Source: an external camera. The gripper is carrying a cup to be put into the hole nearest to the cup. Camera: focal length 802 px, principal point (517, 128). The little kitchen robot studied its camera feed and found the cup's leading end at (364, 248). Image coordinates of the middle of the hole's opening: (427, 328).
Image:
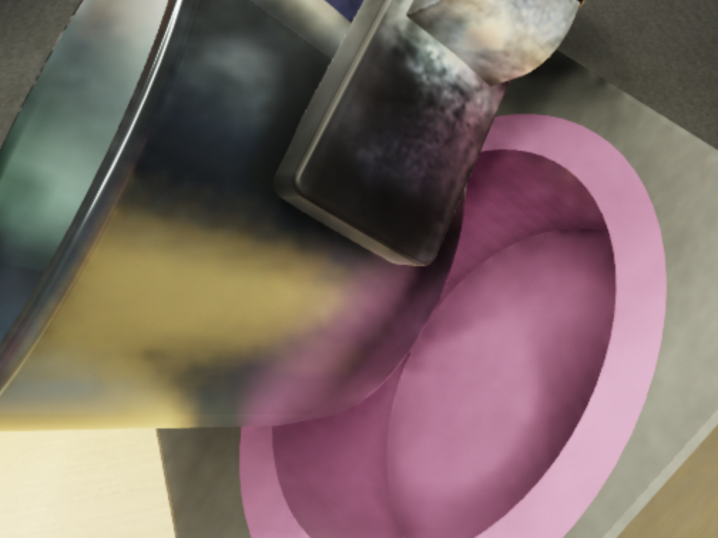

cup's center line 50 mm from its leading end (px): (67, 140)
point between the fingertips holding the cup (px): (205, 273)
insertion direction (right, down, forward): [0.56, 0.55, 0.62]
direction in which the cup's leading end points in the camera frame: [0.71, 0.39, 0.58]
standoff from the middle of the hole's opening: 10.4 mm
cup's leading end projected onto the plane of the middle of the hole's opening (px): (402, 274)

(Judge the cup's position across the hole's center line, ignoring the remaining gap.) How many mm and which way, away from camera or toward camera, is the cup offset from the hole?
13.8 mm away from the camera.

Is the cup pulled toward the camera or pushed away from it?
pushed

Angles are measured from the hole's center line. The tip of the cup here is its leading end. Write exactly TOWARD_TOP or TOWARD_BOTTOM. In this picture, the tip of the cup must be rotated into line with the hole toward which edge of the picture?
TOWARD_BOTTOM

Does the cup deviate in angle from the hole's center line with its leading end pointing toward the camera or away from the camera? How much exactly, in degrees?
toward, 5.7°

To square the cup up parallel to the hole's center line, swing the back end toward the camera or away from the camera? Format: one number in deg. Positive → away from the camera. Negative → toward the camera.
-5.7
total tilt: 13.2°
